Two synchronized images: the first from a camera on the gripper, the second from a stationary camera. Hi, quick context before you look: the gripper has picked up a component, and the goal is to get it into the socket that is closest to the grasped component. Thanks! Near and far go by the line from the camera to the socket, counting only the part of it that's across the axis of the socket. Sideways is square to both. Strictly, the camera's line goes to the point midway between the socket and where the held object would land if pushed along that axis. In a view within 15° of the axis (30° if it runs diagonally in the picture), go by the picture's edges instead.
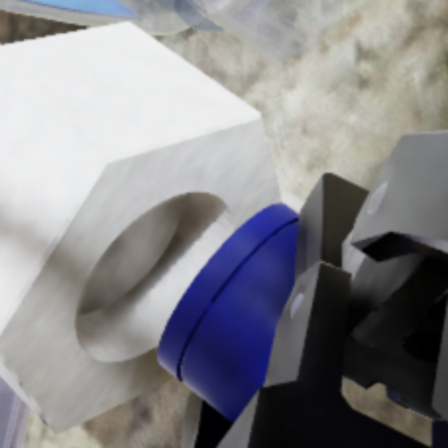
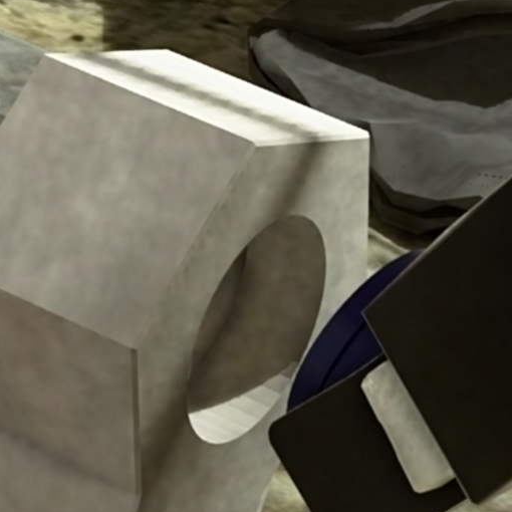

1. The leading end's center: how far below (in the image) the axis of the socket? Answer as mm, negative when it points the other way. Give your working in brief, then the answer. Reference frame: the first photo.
Leading end at (225, 285), socket at (158, 278)
Gap along the axis ≈ 13.0 mm
Pushed straight in, it lands at (172, 240)
Its miss has a component of 38.0 px up in the image
Scale that way ≈ 6.15 px/mm
Offset = 38.0 / 6.15 = 6.2 mm
=> -6.2

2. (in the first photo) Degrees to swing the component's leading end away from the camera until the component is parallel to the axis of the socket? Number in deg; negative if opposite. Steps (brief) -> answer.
Leading end at (225, 285)
10 mm back along its center line: (275, 324)
If it were straight, that would be at (269, 322)
The difference has a component of 7.1 px away from the camera
At about 2.94 px/mm, that's 7.1 / 2.94 = 2.4 mm
Its back end leans asin(2.4 / 10) = 14° that way, so its leading end points towards the camera
=> 14

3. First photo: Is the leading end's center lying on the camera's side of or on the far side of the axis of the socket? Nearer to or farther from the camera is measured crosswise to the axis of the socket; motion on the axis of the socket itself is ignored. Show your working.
The first photo: leading end at (225, 285), socket at (158, 278)
The second photo: leading end at (366, 343), socket at (257, 329)
Let g be the gap along the axis, d the offset away from the first photo's camera, and s the offset downward in the first photo
s ≈ -6.2 mm
In the first photo it looks 8.6 mm out along the axis: 0.84 g + 0.54 d + 0.01 s = 8.6
In the second photo it looks -4.3 mm across the axis (down is positive): 1.0 d + 0.02 s = -4.3
Solving: g = 13.0 mm, d = -4.2 mm
=> Camera's side
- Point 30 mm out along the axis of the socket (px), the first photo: (284, 389)
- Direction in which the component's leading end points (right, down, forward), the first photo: [-0.77, -0.56, 0.30]
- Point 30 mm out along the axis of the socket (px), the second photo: (443, 411)
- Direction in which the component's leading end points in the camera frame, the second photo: [-0.72, -0.56, 0.41]
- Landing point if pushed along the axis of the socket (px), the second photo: (288, 308)
